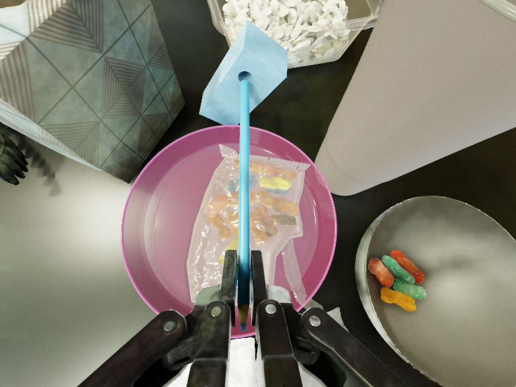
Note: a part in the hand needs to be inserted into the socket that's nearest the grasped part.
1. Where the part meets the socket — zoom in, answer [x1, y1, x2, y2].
[200, 40, 300, 140]
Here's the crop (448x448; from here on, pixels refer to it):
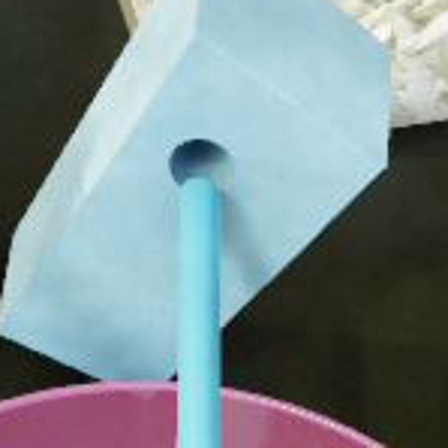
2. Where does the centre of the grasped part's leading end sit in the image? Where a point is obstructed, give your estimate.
(200, 190)
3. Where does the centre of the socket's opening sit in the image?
(202, 168)
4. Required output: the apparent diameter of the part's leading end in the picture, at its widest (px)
39 px
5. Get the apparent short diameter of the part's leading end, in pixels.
32 px
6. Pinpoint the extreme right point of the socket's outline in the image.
(235, 174)
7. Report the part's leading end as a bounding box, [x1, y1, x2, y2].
[180, 174, 220, 206]
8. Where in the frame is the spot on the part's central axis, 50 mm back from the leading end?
(198, 429)
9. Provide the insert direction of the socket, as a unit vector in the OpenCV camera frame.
[0.07, -0.95, 0.32]
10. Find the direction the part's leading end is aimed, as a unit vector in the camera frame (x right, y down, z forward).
[-0.01, -0.95, 0.31]
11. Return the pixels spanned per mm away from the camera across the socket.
4.6
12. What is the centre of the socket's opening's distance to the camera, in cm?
19.7 cm
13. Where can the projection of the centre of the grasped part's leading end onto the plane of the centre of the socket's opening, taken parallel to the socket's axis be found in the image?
(201, 178)
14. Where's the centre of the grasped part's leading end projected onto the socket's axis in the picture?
(200, 180)
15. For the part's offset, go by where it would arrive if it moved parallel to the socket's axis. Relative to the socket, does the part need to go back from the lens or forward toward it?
Forward toward the lens, 2.2 mm.
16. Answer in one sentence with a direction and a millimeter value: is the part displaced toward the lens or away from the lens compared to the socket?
It is displaced 2.2 mm away from the lens.
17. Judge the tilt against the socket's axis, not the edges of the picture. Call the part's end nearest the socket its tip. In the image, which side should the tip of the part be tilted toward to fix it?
Right
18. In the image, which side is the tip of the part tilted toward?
Left
